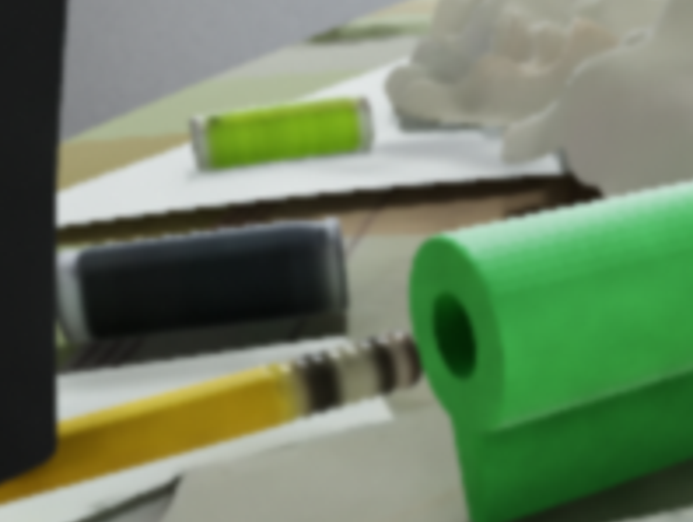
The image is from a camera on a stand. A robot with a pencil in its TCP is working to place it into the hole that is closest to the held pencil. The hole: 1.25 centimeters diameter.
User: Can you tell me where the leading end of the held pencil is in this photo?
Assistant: (409,357)
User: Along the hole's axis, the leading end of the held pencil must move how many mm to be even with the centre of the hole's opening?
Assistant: 9.1 mm
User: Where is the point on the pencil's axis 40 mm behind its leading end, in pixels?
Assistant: (112,440)
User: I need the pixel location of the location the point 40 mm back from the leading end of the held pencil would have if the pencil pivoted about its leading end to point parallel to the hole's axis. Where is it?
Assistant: (111,435)
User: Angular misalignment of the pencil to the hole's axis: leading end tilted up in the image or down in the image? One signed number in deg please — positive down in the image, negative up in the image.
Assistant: -1
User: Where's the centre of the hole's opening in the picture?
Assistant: (453,335)
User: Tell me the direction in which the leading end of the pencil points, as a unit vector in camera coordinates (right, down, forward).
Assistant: [0.92, -0.25, 0.31]
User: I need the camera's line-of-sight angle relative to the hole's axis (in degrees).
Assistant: 65°
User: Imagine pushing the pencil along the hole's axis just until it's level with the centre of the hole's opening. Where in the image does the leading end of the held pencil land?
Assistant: (470,341)
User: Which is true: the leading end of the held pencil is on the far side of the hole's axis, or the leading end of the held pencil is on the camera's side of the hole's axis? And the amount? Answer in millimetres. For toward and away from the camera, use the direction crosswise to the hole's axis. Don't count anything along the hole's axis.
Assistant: camera's side, 4.7 mm
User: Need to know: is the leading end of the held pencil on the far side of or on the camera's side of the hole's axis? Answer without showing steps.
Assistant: camera's side
